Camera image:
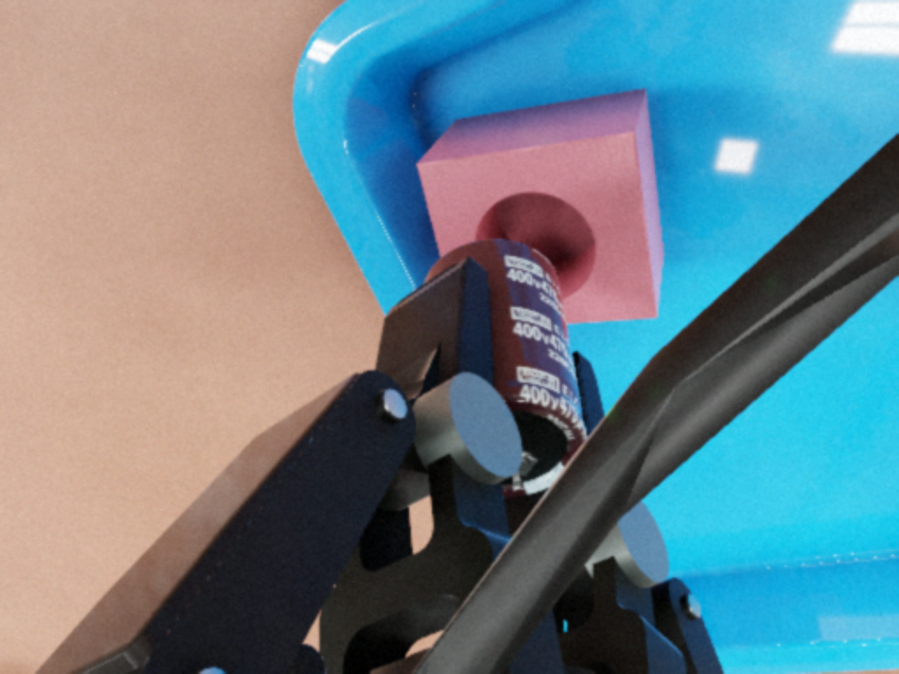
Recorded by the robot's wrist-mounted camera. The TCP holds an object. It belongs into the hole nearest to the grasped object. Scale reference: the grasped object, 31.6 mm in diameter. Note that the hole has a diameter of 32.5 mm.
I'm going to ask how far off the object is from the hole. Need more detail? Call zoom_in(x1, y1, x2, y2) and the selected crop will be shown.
zoom_in(360, 140, 700, 480)
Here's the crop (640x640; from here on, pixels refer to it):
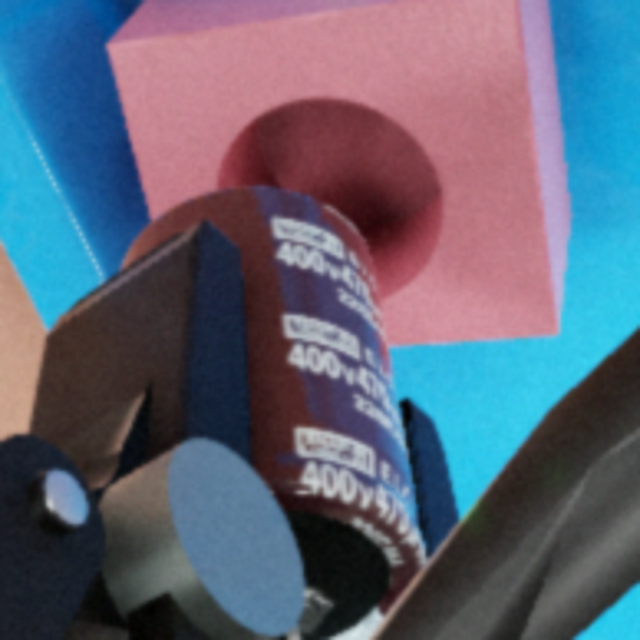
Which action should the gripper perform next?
Swing the object's back end 19° left and 7° toward the camera, pivoting on its leading end. Move the object 5.7 mm right and 2.1 mm away from the camera. Then slide it straight in.
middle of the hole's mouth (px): (327, 207)
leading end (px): (245, 284)
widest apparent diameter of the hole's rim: 230 px
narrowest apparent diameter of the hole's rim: 207 px
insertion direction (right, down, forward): [0.27, -0.52, 0.81]
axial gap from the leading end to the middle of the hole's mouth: 31.6 mm
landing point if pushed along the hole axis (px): (295, 178)
